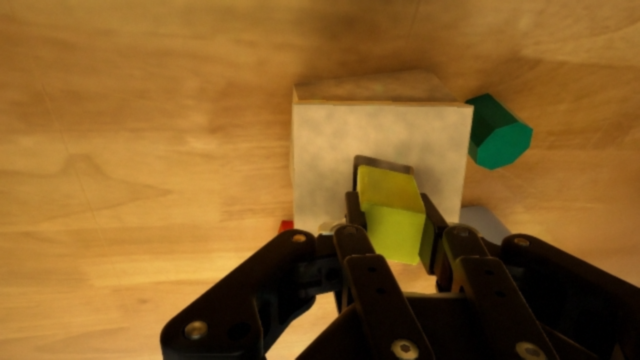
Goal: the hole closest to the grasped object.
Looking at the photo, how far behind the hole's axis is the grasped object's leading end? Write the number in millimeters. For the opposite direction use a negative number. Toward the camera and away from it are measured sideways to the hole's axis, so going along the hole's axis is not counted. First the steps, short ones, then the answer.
Leading end at (383, 193), hole at (382, 189)
Gap along the axis ≈ 8.3 mm
Pushed straight in, it lands at (382, 188)
Its miss has a component of 0.4 px toward the viewer
Scale that way ≈ 1.77 px/mm
Offset = 0.4 / 1.77 = 0.2 mm
So: -0.2
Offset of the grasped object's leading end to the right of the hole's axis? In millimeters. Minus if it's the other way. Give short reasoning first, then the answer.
Leading end at (383, 193), hole at (382, 189)
Gap along the axis ≈ 8.3 mm
Pushed straight in, it lands at (382, 188)
Its miss has a component of 0.1 px to the left
Scale that way ≈ 1.89 px/mm
Offset = 0.1 / 1.89 = 0.1 mm
So: -0.1
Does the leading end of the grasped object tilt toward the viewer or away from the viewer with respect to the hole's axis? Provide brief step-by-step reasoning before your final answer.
If it were straight, the grasped object would be seen about 19° from end-on
It's seen about 33° from end-on
Its tail end leans 33 - 19 = 14° away from the viewer, so its leading end points toward the viewer
So: Toward
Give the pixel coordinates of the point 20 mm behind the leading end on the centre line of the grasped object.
(388, 216)
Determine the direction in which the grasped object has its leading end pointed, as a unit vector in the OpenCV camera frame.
[0.05, -0.50, 0.87]
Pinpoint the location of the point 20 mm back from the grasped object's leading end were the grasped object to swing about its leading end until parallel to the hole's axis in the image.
(387, 207)
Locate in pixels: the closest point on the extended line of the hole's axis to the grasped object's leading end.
(383, 194)
